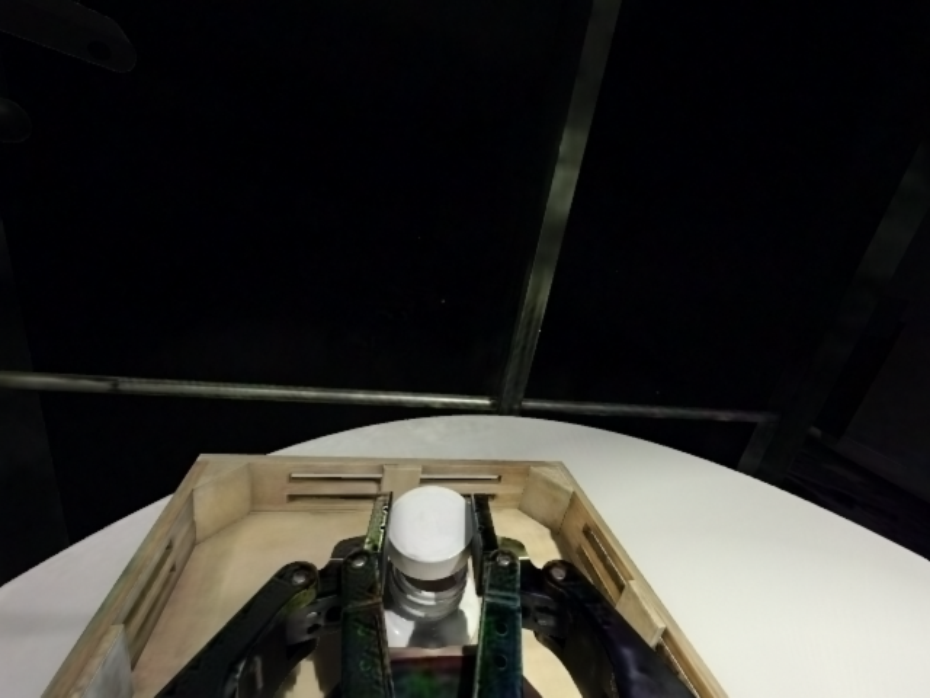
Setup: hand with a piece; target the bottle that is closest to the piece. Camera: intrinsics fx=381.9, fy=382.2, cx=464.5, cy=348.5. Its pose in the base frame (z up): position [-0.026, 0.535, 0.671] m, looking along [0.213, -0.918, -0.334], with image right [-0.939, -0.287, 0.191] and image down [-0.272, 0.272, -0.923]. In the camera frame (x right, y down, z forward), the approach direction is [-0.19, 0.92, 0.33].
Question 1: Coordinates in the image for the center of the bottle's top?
[431, 560]
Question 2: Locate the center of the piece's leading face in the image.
[430, 537]
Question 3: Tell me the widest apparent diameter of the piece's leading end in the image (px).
88 px
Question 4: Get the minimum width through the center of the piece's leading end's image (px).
78 px
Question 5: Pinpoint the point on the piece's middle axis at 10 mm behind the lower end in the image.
[431, 522]
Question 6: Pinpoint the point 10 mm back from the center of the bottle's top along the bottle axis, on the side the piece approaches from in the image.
[435, 544]
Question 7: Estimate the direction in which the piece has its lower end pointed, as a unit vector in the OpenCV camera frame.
[-0.08, 0.89, 0.44]
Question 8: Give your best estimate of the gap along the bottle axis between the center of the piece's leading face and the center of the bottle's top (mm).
13 mm
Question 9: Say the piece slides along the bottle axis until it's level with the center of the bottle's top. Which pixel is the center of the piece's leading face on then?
[425, 559]
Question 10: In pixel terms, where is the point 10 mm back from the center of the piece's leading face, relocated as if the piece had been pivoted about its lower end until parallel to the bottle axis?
[433, 520]
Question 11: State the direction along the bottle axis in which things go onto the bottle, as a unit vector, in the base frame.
[0.00, 0.00, -1.00]
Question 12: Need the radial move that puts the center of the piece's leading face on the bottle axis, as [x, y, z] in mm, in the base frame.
[-2.8, -0.7, 0.0]
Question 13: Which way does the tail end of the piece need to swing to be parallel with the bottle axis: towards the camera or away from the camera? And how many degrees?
away, 7°
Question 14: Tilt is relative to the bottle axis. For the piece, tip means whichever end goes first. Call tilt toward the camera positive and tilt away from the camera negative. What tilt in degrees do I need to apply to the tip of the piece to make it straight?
+7°
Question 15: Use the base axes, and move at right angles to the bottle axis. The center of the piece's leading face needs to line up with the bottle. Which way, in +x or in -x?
-x
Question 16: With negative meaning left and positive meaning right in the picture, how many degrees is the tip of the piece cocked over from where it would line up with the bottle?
6°
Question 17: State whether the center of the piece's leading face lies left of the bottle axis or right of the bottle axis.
left
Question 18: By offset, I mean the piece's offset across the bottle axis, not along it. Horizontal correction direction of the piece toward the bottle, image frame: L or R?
R
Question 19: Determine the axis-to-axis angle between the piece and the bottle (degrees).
9°
